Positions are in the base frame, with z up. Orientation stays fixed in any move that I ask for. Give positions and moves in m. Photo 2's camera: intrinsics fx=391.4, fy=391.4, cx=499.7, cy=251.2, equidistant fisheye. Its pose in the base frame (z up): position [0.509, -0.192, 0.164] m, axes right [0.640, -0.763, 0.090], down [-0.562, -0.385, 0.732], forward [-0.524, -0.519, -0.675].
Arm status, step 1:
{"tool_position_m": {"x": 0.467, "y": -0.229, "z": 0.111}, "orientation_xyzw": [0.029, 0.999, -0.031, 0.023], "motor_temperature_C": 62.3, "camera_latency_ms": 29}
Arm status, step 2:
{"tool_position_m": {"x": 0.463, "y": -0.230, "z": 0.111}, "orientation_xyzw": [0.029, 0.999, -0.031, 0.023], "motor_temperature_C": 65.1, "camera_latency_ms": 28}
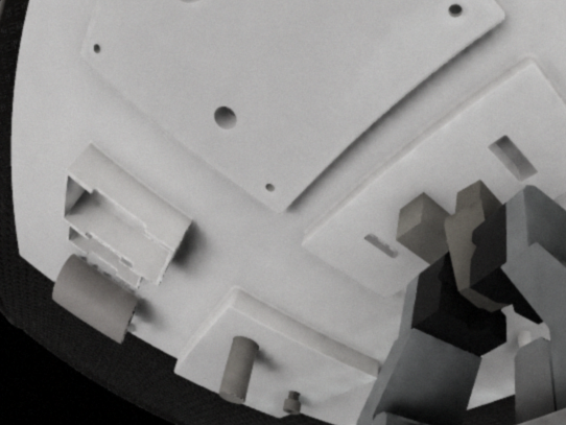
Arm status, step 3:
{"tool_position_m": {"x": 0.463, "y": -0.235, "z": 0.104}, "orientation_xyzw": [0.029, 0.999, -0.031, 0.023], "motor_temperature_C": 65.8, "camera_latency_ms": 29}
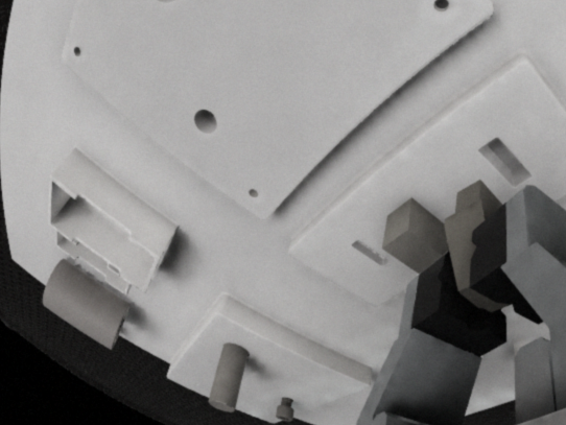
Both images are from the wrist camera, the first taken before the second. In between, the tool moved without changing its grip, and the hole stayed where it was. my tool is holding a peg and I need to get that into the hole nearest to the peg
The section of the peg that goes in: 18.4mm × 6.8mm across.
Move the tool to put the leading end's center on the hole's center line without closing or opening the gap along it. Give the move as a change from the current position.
{"x": -0.002, "y": -0.010, "z": 0.000}

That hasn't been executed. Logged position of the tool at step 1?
{"x": 0.467, "y": -0.229, "z": 0.111}
